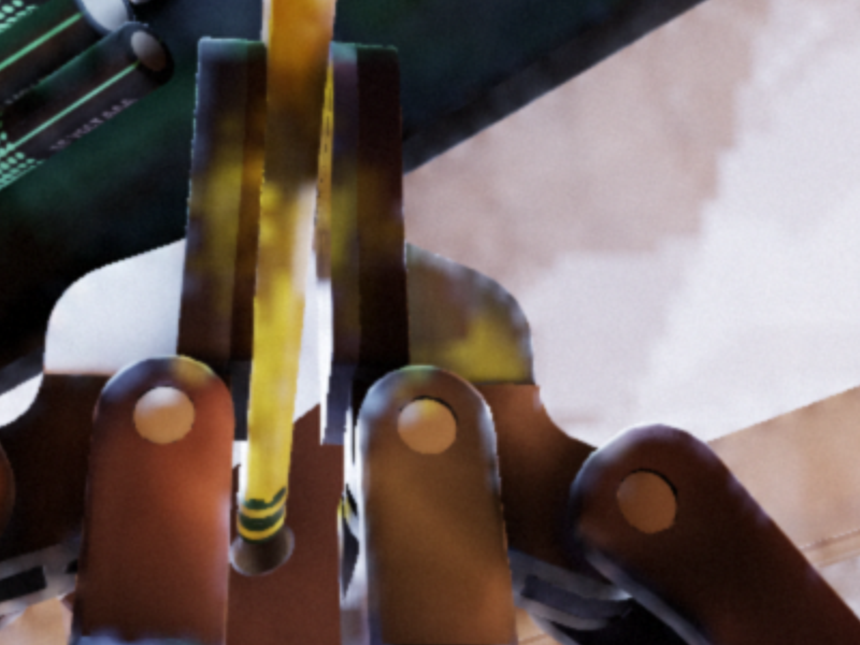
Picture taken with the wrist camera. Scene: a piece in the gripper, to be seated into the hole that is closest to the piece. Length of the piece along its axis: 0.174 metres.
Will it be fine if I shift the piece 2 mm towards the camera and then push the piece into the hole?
Not yet. That move goes the wrong way. Swing the piece's tail end 3° away from the camera, pivoting on its leading end. Move the piece 2 mm away from the camera. Then push it straight in.
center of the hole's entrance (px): [262, 547]
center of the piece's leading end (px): [262, 528]
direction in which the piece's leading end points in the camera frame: [-0.06, 0.66, 0.75]
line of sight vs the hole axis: 31°
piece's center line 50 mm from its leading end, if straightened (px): [274, 325]
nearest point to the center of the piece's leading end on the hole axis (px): [264, 519]
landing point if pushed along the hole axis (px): [260, 557]
